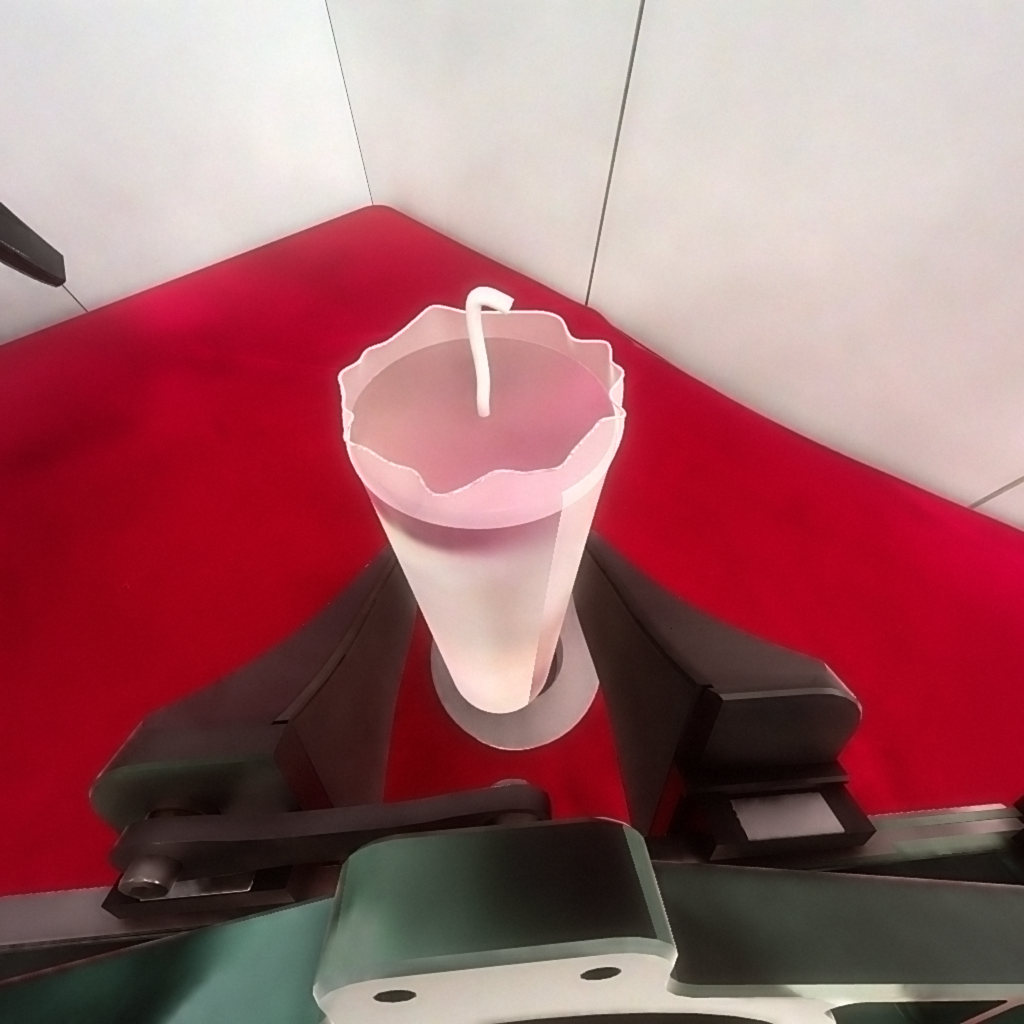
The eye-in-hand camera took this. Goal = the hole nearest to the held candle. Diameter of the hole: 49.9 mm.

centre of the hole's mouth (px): (516, 649)
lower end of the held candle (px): (499, 659)
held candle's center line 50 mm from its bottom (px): (497, 622)
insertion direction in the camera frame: [-0.02, 0.52, 0.85]
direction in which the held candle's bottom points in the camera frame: [-0.01, 0.59, 0.81]
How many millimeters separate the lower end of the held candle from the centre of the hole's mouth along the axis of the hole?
Can't tell exactly when looking along the axis: about 0 to 19 mm. A side view would help.
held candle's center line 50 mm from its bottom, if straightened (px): (499, 633)
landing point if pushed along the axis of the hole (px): (500, 664)
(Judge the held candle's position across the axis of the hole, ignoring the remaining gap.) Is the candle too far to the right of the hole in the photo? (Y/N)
N
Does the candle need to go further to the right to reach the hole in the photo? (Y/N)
Y
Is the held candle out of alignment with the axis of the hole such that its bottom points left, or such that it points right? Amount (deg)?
right, 1°
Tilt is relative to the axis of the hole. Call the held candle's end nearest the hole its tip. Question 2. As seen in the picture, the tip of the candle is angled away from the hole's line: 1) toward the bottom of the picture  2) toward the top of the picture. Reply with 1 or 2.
1
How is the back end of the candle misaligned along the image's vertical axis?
Tilted up
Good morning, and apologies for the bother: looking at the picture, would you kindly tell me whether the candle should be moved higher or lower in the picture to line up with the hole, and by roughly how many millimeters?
Higher, by 7.4 mm
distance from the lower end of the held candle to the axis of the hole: 11.4 mm
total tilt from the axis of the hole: 5°
